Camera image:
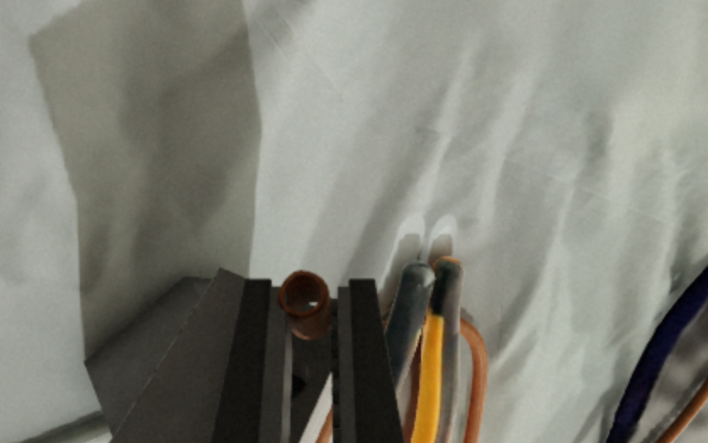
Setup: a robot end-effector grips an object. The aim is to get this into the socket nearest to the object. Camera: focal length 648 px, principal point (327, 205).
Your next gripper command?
Tilt the object's rear end 8 degrees right and 14 degrees farther from the camera, pivoting on its leading end. Shift the object 5.5 mm left and 2.5 mm closer to the camera. Then push it straight in.
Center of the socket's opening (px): (283, 376)
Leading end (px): (313, 319)
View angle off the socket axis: 22 degrees
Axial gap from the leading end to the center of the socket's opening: 22.6 mm
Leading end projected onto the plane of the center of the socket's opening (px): (309, 367)
